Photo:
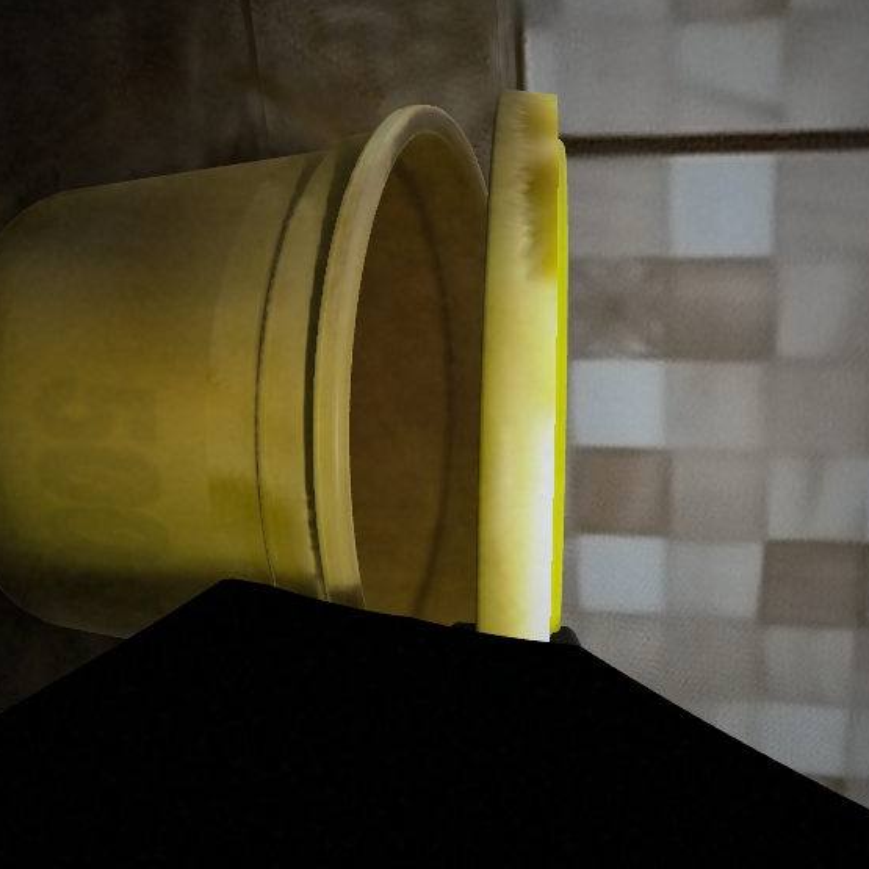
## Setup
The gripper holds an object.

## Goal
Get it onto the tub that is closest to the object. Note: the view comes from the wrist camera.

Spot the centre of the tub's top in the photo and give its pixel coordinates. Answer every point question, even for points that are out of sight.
(450, 415)

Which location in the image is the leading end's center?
(495, 449)

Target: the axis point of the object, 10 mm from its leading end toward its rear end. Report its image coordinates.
(554, 450)

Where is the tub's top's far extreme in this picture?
(511, 420)

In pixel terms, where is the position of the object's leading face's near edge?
(477, 457)

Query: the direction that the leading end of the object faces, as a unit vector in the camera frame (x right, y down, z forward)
[-1.00, -0.02, 0.02]

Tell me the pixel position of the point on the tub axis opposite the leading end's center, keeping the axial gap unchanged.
(517, 417)

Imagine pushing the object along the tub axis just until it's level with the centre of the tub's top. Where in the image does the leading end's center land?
(422, 447)

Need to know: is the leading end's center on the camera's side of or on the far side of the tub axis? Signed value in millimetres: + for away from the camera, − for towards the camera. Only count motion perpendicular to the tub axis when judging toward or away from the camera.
-18.0

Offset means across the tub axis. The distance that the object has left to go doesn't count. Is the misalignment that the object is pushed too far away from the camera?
No

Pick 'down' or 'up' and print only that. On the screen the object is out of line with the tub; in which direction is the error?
down

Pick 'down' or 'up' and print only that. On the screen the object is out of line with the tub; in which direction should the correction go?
up

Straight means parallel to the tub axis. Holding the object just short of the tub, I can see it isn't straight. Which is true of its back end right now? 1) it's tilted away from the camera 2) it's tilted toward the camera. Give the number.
1

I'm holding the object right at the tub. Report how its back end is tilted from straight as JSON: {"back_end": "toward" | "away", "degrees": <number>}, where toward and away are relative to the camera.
{"back_end": "away", "degrees": 10.6}
